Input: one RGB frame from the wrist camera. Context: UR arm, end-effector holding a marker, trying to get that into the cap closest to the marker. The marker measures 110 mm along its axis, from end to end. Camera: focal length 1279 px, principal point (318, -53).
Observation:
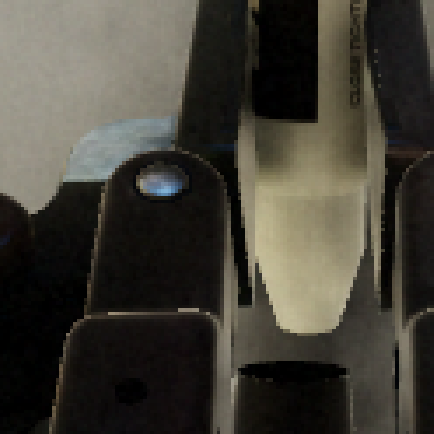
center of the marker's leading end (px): (308, 321)
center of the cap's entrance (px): (293, 373)
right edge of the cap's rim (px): (348, 373)
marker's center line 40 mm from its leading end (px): (311, 17)
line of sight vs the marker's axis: 68°
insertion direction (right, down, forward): [-0.01, 0.99, -0.14]
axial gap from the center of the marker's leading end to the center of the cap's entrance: 6.8 mm
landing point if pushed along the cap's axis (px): (307, 375)
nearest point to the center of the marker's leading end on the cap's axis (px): (293, 319)
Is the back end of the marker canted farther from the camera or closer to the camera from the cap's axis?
closer
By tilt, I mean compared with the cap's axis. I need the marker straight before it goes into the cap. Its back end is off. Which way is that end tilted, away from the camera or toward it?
Toward the camera.
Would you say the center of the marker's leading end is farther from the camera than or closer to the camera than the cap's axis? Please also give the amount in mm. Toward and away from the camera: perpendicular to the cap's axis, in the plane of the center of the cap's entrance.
Can't tell exactly from this view: probably between 11.0 mm closer and 0.0 mm. I'd look again from closer, or from another side.
